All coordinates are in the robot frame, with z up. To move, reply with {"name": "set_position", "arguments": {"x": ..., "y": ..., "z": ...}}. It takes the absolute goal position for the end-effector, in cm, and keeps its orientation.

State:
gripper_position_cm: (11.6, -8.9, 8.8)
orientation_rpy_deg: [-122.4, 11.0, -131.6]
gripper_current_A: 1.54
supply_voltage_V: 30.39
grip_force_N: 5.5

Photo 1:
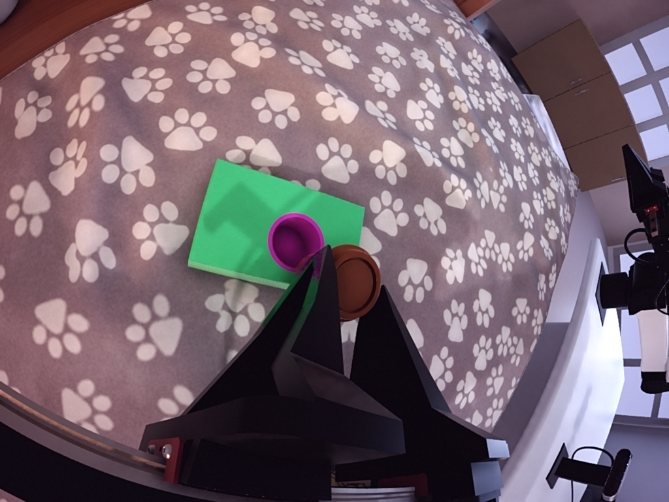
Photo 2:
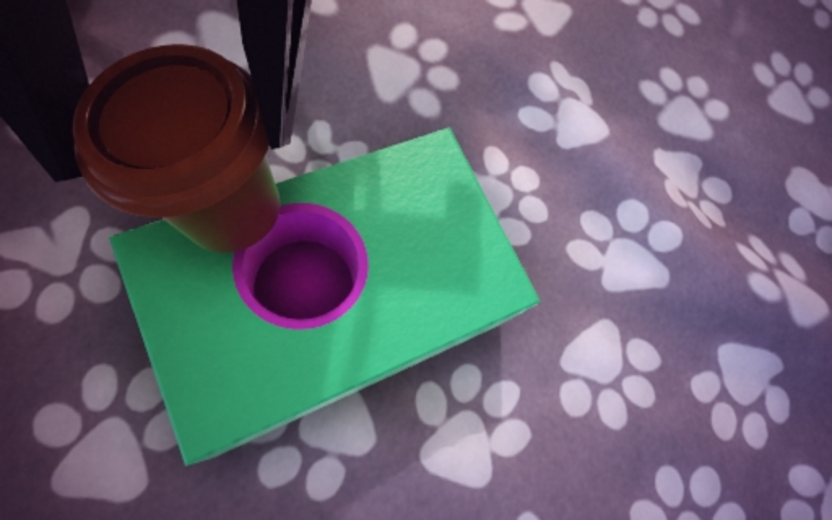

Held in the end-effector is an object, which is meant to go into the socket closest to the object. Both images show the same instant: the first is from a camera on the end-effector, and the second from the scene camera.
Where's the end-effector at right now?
(11.6, -8.9, 8.8)
